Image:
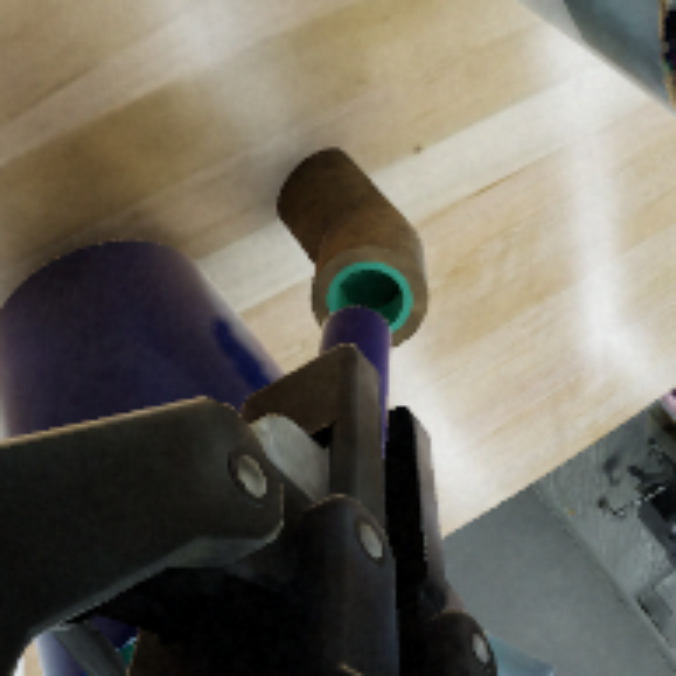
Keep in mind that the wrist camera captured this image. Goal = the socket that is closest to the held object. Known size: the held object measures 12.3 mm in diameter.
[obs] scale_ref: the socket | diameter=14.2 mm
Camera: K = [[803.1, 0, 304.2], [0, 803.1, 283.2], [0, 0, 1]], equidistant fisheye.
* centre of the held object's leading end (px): x=356, y=333
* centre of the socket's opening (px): x=369, y=300
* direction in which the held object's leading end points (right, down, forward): [0.11, -0.54, 0.83]
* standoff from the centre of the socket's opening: 24.2 mm
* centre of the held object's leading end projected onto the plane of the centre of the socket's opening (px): x=360, y=278

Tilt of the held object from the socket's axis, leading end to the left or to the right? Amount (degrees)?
Hard to tell from this view: probably between 13° left and 20° right. I'd look again from closer, or from another side.

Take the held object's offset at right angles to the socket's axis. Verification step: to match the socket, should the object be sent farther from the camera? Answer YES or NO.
YES

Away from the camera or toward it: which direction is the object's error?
Toward the camera.

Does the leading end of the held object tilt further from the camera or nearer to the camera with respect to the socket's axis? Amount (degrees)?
Unclear from this view: somewhere between 27° nearer and 6° further. A closer look or another angle would help.
